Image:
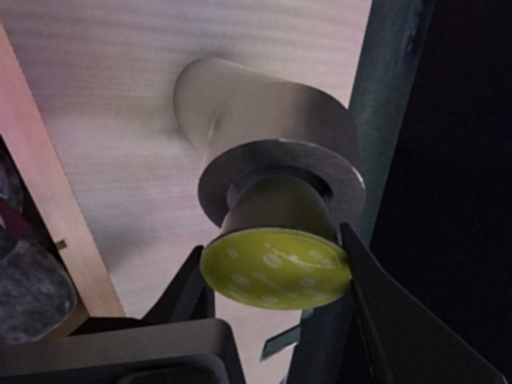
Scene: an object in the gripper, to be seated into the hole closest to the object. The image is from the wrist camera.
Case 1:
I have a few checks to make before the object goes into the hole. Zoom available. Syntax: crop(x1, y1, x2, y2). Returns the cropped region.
crop(160, 40, 420, 300)
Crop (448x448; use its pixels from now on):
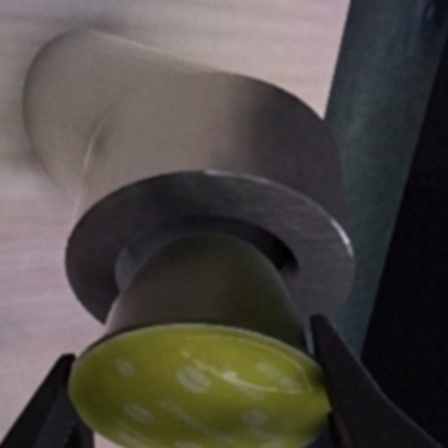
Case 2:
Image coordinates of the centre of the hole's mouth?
(207, 280)
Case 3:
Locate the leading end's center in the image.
(208, 273)
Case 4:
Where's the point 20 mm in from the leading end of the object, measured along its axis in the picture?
(204, 343)
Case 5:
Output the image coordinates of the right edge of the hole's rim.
(300, 284)
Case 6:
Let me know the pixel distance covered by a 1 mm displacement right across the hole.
4.1
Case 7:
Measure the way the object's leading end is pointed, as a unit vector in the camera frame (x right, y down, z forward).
[0.08, -0.74, 0.66]
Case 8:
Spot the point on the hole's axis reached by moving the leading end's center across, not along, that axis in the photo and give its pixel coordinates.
(206, 296)
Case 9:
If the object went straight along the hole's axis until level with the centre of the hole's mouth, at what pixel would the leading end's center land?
(208, 256)
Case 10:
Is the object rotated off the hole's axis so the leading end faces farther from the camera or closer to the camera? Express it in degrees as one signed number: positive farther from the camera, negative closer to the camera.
+0.7
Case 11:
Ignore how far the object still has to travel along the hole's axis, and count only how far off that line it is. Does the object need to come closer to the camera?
No.
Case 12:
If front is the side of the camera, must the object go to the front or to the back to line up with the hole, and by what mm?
To the back, 8.7 mm.
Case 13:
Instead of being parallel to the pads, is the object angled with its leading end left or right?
right
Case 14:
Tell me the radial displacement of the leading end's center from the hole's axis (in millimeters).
8.7
